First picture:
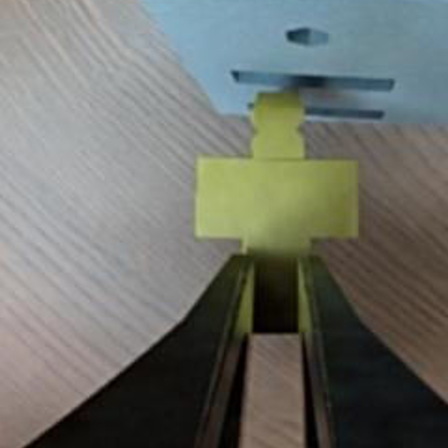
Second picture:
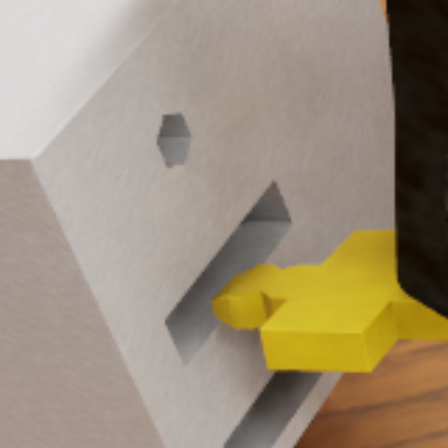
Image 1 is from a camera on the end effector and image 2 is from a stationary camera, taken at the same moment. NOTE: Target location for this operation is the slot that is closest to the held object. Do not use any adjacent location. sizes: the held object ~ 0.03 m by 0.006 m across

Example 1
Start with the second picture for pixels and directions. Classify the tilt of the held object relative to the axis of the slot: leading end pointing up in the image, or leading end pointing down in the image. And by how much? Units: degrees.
0°
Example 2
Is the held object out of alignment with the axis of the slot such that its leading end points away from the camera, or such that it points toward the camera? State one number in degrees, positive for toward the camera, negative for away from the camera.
6
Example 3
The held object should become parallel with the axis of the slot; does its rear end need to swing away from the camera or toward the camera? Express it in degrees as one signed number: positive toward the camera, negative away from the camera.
6
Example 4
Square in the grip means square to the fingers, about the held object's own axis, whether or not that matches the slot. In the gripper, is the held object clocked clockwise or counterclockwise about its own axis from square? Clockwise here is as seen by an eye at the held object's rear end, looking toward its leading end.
Clockwise
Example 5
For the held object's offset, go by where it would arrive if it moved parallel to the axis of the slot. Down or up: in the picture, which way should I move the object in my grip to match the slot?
up
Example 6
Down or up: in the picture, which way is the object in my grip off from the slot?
down
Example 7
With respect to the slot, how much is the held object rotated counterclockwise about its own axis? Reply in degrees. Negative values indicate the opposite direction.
-12
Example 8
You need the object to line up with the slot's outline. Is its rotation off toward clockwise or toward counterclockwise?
It's off toward clockwise.
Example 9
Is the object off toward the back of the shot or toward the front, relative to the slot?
Toward the front
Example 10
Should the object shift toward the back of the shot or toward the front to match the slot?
Toward the back
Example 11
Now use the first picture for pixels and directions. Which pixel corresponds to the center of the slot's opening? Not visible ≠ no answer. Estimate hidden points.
(312, 81)
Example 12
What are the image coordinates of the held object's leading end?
(277, 93)
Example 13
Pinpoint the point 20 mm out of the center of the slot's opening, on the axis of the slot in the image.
(304, 182)
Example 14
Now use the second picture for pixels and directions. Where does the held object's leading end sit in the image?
(224, 296)
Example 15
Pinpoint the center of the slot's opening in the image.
(231, 270)
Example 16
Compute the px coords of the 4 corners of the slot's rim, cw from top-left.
(274, 178), (293, 224), (185, 368), (163, 321)
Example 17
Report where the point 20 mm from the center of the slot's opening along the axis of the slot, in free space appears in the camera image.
(353, 271)
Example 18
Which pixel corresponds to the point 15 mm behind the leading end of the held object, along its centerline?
(324, 297)
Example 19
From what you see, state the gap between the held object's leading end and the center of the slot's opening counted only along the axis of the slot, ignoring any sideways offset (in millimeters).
3.1 mm
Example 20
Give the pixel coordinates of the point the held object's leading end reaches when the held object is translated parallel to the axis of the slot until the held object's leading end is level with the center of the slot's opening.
(206, 295)
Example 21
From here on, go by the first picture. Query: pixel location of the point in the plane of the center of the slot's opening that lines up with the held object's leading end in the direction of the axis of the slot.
(278, 78)
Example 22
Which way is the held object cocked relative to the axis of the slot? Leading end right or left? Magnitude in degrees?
Left, 5°
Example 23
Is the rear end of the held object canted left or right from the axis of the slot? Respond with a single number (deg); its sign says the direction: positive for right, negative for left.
5
